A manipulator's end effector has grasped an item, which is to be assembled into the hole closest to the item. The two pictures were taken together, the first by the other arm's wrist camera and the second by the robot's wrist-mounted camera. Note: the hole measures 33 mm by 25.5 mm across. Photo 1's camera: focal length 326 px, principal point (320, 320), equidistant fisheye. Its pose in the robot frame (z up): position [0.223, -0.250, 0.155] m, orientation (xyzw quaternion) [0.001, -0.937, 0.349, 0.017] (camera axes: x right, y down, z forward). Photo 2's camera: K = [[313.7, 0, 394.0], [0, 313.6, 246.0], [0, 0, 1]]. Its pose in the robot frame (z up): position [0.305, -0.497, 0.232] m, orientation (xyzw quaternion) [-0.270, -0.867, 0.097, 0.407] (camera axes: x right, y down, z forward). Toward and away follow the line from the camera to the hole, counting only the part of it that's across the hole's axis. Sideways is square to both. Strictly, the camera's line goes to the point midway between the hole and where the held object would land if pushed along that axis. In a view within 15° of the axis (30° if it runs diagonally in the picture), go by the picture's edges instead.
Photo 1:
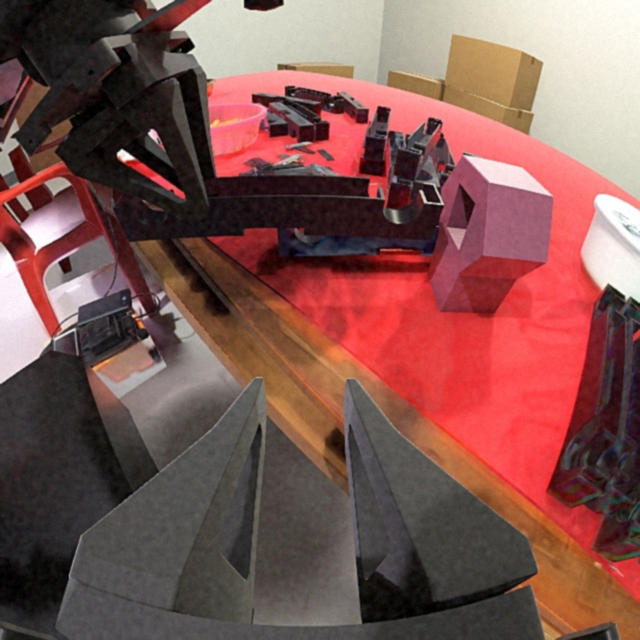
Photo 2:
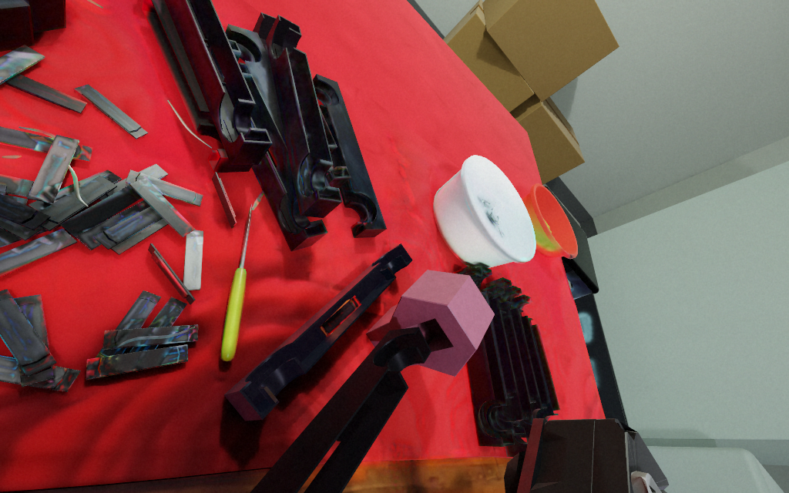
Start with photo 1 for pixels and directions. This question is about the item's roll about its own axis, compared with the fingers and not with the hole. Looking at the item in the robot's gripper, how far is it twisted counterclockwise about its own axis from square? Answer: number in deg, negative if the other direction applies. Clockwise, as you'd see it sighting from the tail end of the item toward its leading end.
-9.1

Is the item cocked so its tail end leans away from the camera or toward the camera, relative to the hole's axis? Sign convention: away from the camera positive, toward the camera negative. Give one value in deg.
-1.1

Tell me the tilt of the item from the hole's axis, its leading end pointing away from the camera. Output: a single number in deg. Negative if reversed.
1.1

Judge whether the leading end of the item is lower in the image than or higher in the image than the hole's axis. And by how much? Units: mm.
0.5 mm higher

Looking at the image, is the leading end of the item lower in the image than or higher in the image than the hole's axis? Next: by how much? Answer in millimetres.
0.5 mm higher

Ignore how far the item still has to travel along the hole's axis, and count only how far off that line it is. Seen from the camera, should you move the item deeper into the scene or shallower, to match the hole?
Shallower

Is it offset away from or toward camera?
Away

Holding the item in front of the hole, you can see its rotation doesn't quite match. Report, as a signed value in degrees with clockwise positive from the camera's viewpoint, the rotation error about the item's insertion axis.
+9.1 degrees

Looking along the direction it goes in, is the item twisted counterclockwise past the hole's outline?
No.
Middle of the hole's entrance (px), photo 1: (459, 216)
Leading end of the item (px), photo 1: (432, 212)
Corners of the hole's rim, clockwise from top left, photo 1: (459, 182), (475, 203), (458, 250), (446, 227)
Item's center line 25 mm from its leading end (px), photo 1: (394, 209)
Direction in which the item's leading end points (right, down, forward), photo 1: [1.00, 0.01, 0.05]
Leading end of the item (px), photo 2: (409, 340)
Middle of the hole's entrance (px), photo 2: (428, 337)
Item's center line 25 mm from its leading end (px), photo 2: (392, 363)
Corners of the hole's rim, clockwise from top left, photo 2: (404, 328), (435, 318), (453, 346), (422, 354)
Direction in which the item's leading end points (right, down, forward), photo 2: [0.51, -0.40, 0.76]
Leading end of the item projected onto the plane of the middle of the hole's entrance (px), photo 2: (418, 329)
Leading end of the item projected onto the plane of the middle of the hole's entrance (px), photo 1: (453, 214)
